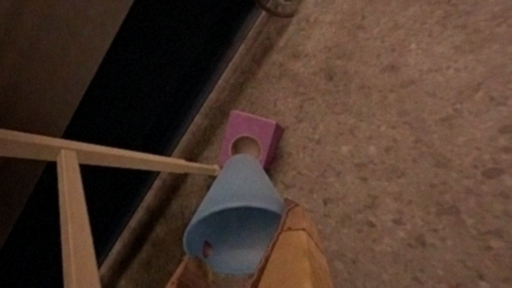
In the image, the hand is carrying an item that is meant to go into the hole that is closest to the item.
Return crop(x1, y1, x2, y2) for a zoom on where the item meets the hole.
crop(130, 60, 330, 260)
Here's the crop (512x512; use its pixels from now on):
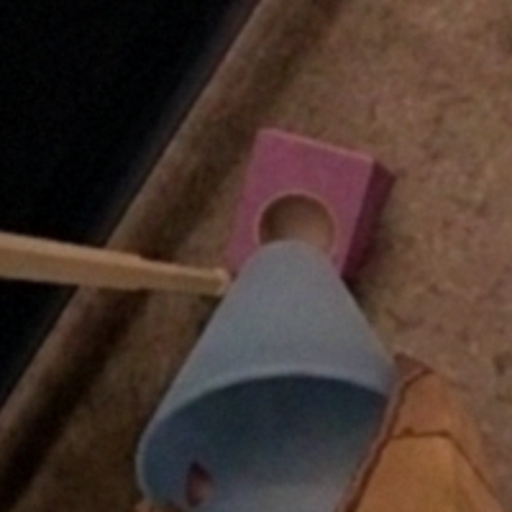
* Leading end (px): (288, 276)
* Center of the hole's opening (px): (296, 232)
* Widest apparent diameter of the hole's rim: 78 px
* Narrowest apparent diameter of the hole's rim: 75 px
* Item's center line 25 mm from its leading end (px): (288, 313)
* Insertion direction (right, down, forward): [0.07, -0.20, 0.98]
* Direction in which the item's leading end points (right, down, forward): [-0.07, -0.48, 0.87]
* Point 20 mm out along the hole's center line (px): (293, 239)
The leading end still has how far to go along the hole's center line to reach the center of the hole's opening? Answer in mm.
Hard to tell from this far: probably 112 to 148 mm. A closer look would help.
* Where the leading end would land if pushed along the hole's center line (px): (314, 214)
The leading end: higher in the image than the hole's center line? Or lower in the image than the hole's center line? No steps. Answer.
Higher
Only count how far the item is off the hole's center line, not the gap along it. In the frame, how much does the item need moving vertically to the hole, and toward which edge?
14.7 mm, toward the bottom edge
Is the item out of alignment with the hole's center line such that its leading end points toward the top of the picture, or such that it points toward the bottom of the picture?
Up
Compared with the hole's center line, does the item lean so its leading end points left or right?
Left
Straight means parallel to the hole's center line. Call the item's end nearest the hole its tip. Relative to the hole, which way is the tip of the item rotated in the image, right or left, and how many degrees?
Left, 8 degrees
